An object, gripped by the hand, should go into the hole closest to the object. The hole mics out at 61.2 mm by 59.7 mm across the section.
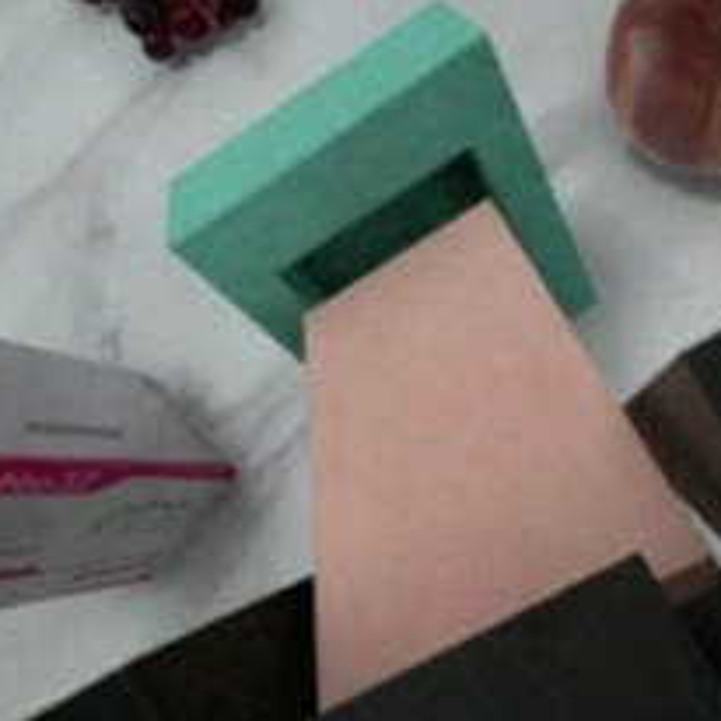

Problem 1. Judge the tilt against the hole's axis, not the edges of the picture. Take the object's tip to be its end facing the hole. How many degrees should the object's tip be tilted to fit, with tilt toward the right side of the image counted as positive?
-5°
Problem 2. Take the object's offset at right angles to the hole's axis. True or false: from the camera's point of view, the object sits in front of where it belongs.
False
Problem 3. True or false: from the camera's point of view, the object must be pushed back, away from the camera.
False
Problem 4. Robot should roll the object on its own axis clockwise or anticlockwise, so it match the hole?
clockwise
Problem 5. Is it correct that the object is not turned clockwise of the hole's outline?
Yes
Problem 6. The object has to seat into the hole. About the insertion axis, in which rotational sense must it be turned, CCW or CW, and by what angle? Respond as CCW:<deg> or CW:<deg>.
CW:2
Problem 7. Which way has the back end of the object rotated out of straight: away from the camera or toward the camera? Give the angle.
Toward the camera, 5°
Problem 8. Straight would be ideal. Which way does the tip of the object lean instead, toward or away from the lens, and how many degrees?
Away from the lens, 5°
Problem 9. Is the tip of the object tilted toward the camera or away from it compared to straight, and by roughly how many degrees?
Away from the camera, 5°
